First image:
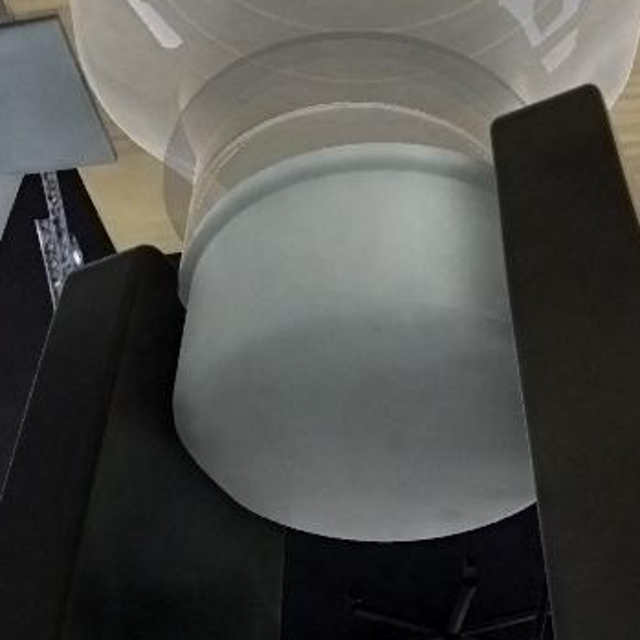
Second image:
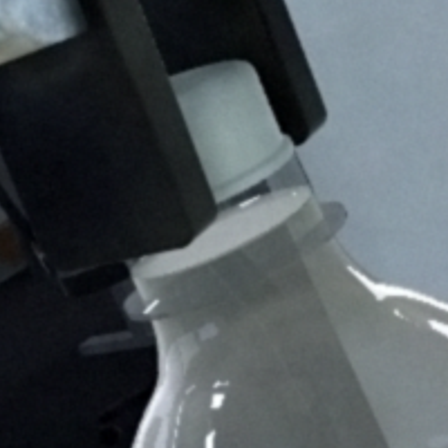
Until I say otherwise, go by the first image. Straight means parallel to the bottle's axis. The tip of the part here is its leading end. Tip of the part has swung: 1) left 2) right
2

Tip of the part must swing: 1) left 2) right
1

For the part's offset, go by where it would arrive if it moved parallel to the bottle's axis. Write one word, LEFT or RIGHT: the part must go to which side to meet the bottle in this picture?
LEFT

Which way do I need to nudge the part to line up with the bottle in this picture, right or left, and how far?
Left, 2 mm

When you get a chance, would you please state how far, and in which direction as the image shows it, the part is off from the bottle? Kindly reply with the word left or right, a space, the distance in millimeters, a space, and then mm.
right 2 mm

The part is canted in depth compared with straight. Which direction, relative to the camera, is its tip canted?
Away from the camera
